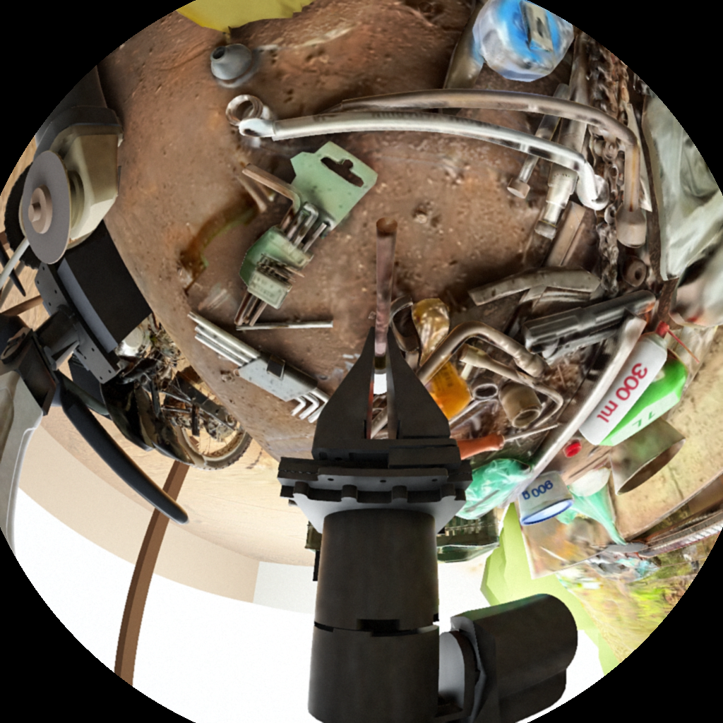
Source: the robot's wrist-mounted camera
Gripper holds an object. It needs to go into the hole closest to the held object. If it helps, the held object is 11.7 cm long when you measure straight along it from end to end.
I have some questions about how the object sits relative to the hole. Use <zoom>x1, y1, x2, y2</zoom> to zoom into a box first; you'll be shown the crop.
<zoom>320, 280, 420, 380</zoom>
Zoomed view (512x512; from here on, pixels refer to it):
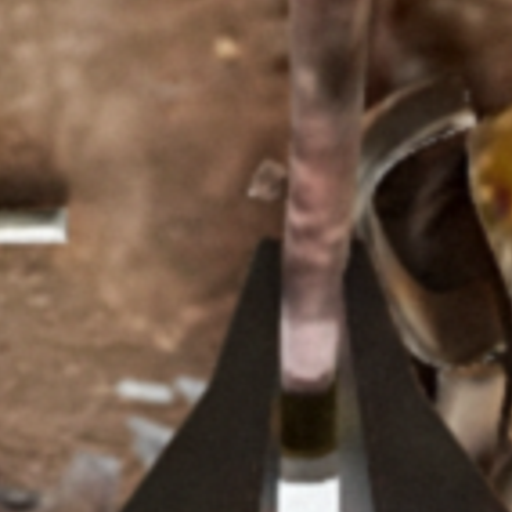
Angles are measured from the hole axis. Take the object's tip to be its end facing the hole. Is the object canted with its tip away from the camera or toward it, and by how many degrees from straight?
Tip away from the camera, 4°
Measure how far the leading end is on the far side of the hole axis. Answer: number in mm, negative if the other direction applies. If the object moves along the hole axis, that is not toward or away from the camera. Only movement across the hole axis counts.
+5
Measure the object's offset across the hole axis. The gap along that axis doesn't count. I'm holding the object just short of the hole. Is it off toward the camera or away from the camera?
It's off away from the camera.
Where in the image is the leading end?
(305, 372)
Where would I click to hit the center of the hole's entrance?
(303, 408)
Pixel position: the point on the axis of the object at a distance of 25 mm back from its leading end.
(310, 296)
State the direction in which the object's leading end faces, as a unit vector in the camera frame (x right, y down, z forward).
[0.04, 0.34, 0.94]
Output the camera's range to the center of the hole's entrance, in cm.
19.4 cm
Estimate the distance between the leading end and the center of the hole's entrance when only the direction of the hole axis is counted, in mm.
2
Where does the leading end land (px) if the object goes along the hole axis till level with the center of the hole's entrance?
(305, 377)
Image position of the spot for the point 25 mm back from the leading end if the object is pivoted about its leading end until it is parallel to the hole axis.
(309, 284)
